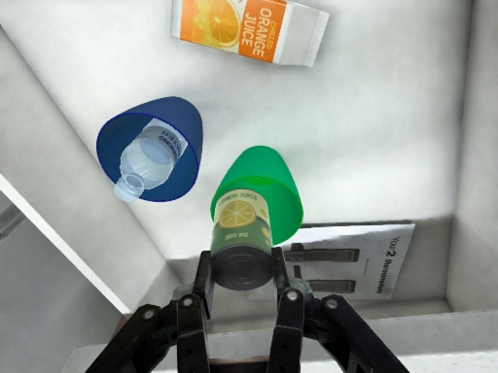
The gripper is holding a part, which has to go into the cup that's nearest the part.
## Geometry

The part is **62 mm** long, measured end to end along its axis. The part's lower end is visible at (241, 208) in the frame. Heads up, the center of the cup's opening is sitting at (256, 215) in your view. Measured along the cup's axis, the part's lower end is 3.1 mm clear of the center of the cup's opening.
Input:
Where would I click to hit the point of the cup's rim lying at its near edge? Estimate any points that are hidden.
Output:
(261, 178)
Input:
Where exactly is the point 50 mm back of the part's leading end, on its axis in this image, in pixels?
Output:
(241, 255)
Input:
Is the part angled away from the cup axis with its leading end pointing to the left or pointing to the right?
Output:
Left
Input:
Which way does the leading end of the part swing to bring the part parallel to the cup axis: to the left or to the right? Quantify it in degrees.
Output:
Right, 6 deg
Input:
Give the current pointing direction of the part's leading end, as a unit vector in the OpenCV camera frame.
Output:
[-0.02, -0.56, 0.83]
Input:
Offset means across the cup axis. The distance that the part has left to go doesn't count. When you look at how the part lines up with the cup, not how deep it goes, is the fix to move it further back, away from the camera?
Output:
Yes
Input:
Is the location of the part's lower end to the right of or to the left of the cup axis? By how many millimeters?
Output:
Left, 12.6 mm
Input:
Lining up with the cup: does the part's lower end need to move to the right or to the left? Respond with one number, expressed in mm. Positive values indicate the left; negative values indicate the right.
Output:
-12.6
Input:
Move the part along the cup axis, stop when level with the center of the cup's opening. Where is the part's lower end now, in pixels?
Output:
(242, 206)
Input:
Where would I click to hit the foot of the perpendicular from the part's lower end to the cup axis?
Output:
(256, 217)
